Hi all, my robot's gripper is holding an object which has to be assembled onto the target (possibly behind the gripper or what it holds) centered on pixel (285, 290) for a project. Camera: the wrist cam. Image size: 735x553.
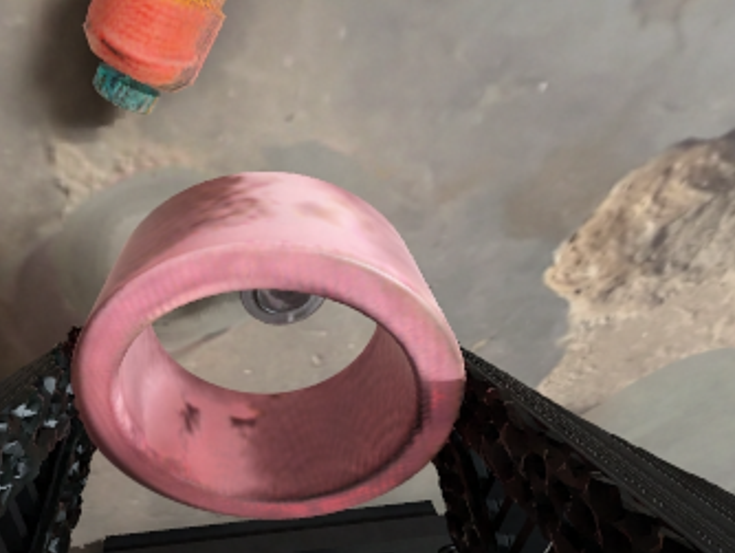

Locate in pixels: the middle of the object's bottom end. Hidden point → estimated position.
(262, 311)

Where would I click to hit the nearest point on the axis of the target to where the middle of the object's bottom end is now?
(305, 353)

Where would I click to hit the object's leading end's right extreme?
(416, 282)

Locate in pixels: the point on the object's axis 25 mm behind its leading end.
(263, 395)

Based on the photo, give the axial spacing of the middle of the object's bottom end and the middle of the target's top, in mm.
27.5 mm

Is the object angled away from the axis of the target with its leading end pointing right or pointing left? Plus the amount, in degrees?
right, 8°

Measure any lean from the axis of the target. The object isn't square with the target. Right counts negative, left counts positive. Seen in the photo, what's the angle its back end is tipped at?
8°

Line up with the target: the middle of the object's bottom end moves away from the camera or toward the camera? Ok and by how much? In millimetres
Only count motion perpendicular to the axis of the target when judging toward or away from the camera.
away, 16.7 mm

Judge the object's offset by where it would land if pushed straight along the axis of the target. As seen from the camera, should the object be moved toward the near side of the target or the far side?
far

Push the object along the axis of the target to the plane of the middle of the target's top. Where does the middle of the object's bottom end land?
(248, 252)

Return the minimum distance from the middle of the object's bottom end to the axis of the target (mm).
18.2 mm
